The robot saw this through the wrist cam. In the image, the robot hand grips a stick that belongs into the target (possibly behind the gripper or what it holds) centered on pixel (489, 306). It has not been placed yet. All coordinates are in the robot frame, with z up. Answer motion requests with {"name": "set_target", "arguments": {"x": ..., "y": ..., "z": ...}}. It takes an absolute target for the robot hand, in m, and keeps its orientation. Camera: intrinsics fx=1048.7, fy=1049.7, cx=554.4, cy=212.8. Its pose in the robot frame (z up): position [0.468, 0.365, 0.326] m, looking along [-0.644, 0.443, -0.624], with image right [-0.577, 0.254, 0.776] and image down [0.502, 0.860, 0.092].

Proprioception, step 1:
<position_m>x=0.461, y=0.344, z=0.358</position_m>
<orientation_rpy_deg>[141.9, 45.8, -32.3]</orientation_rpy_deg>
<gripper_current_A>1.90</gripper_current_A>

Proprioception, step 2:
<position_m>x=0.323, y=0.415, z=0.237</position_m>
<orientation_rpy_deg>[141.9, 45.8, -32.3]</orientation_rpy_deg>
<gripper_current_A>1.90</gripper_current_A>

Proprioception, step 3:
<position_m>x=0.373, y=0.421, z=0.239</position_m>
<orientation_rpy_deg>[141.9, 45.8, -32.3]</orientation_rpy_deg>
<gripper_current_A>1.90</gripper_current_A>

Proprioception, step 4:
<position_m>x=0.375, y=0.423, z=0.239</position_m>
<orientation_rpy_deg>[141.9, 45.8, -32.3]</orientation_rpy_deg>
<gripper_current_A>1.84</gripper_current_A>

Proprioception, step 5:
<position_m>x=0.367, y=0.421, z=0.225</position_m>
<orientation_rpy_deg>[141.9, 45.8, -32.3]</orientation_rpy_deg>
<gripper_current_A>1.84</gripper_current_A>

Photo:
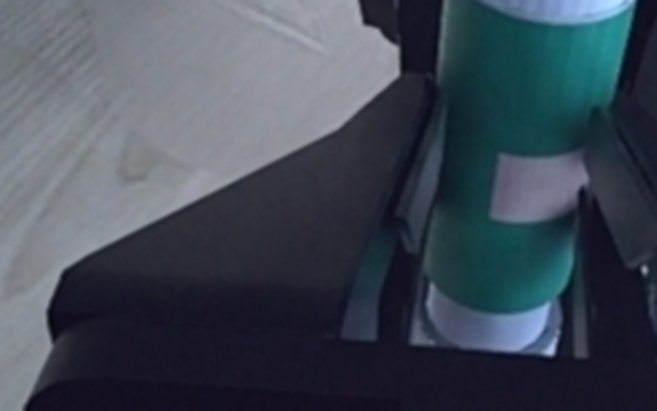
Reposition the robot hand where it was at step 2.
{"name": "set_target", "arguments": {"x": 0.323, "y": 0.415, "z": 0.237}}

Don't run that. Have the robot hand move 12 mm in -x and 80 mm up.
{"name": "set_target", "arguments": {"x": 0.355, "y": 0.421, "z": 0.305}}

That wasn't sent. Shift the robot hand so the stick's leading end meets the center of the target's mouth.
{"name": "set_target", "arguments": {"x": 0.365, "y": 0.422, "z": 0.223}}

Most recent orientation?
[141.9, 45.8, -32.3]
